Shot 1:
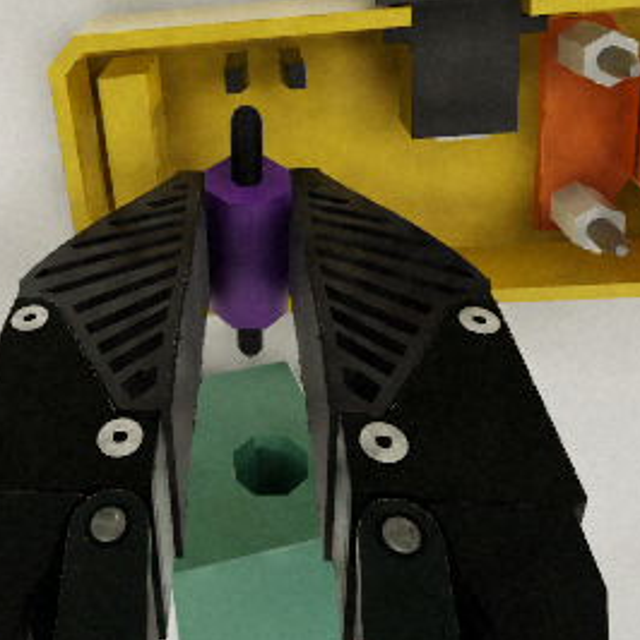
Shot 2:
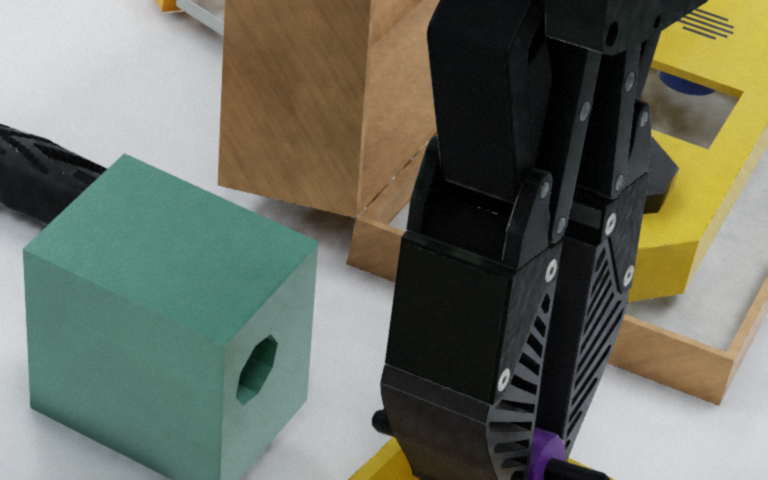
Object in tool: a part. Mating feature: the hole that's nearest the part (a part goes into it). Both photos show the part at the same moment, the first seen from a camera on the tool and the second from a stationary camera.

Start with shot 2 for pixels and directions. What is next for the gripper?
Tilt the part's back end 8° toward the bottom of the picture and 10° to the far side, pivoting on its leading end. Shift the part 2 mm toward the bottom of the picture and 2 mm to the near side. Then guide it straight in.
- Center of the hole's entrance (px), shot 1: (270, 463)
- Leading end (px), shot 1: (250, 349)
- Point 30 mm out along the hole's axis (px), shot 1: (261, 356)
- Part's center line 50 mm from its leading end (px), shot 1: (246, 164)
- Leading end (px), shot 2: (375, 418)
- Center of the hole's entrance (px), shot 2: (256, 369)
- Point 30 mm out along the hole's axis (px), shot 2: (362, 420)
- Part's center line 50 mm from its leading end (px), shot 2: (561, 473)
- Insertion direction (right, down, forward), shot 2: [-0.86, -0.39, 0.32]
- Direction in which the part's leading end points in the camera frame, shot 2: [-0.86, -0.22, 0.47]
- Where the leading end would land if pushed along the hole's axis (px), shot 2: (262, 364)
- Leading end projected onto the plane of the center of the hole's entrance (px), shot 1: (260, 465)
